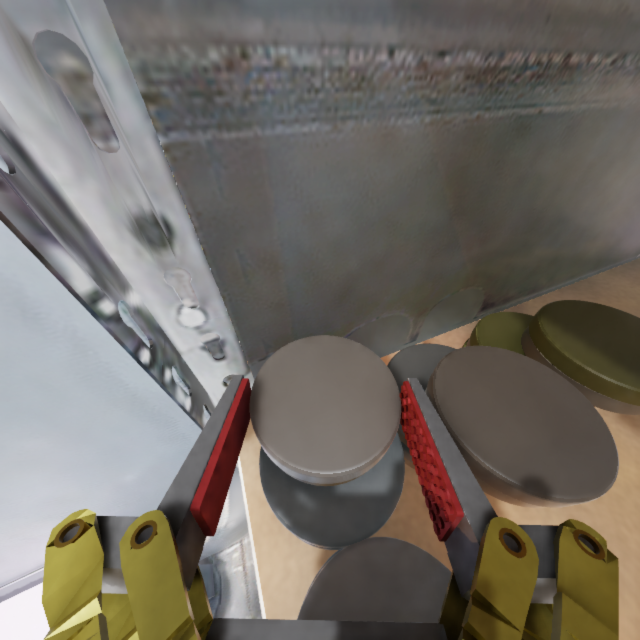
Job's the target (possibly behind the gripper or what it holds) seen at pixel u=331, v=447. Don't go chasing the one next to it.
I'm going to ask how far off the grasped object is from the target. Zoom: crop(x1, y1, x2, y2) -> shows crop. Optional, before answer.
crop(150, 300, 470, 620)
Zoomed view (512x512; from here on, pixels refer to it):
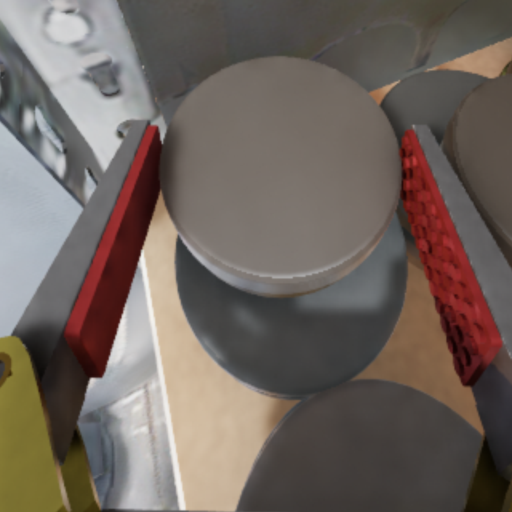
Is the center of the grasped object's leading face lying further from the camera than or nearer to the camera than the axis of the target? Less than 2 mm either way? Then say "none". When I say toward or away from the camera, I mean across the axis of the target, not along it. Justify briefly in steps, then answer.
Lower end at [279, 176], target at [290, 236]
Gap along the axis ≈ 2.2 mm
Pushed straight on, it lands at [279, 179]
Its miss has a component of 56.2 px further from the camera
Scale that way ≈ 2.85 px/mm
Offset = 56.2 / 2.85 = 19.7 mm
Answer: further
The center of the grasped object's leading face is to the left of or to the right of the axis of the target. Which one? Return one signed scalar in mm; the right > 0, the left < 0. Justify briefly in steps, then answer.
Lower end at [279, 176], target at [290, 236]
Gap along the axis ≈ 2.2 mm
Pushed straight on, it lands at [279, 179]
Its miss has a component of 11.9 px to the left
Scale that way ≈ 2.78 px/mm
Offset = 11.9 / 2.78 = 4.3 mm
Answer: -4.3
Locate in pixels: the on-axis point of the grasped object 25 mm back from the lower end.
[280, 143]
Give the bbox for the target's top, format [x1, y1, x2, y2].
[174, 134, 406, 391]
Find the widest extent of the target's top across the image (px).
260 px
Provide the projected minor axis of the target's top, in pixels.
232 px
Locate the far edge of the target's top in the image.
[290, 133]
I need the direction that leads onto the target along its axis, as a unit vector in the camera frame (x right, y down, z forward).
[0.02, 0.71, 0.70]
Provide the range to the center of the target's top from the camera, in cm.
14.8 cm
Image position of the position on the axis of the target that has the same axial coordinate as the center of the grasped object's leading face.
[290, 234]
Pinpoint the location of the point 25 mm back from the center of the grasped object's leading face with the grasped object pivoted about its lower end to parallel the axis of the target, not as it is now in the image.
[279, 143]
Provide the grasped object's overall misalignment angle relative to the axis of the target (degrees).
1 degree
